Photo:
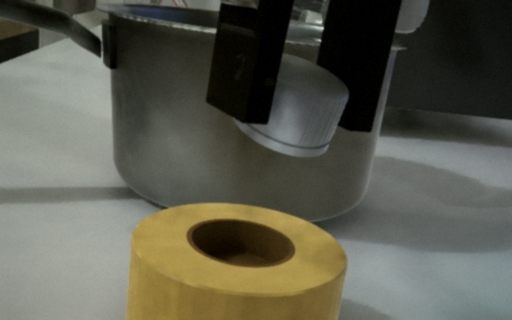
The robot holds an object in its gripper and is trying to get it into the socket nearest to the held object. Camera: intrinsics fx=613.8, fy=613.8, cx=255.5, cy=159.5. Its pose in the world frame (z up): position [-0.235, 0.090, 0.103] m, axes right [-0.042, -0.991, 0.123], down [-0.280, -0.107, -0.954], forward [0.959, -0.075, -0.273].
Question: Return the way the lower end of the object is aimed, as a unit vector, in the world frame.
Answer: [0.24, 0.18, -0.96]
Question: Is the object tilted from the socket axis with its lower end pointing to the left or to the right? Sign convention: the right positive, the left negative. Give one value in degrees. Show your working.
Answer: Lower end at (280, 127)
10 mm back along its center line: (292, 94)
If it were straight, that would be at (285, 90)
The difference has a component of 7.4 px to the right
At about 3.77 px/mm, that's 7.4 / 3.77 = 2.0 mm
Its rear end leans asin(2.0 / 10) = 12° that way, so its lower end points to the left
Answer: -12
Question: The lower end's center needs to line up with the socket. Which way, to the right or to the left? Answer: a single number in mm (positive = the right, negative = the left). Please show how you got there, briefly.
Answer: Lower end at (280, 127), socket at (240, 241)
Gap along the axis ≈ 35.2 mm
Pushed straight in, it lands at (263, 245)
Its miss has a component of 23.4 px to the right
Scale that way ≈ 3.47 px/mm
Offset = 23.4 / 3.47 = 6.7 mm
Answer: -6.7
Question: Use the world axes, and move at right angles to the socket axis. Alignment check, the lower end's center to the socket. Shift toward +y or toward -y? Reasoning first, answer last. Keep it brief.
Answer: Move to the right ≈ -6.7 mm, along [-0.09, -1.00, 0.00]
Move further from the camera ≈ 1.2 mm, along [1.00, -0.09, 0.00]
y: -6.7 × -1.0 + 1.2 × -0.09 = 6.6 mm
Answer: +y
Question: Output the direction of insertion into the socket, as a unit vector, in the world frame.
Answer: [0.00, 0.00, -1.00]
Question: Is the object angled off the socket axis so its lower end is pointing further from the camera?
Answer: yes
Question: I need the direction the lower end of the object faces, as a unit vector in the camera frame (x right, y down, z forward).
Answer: [-0.30, 0.83, 0.47]
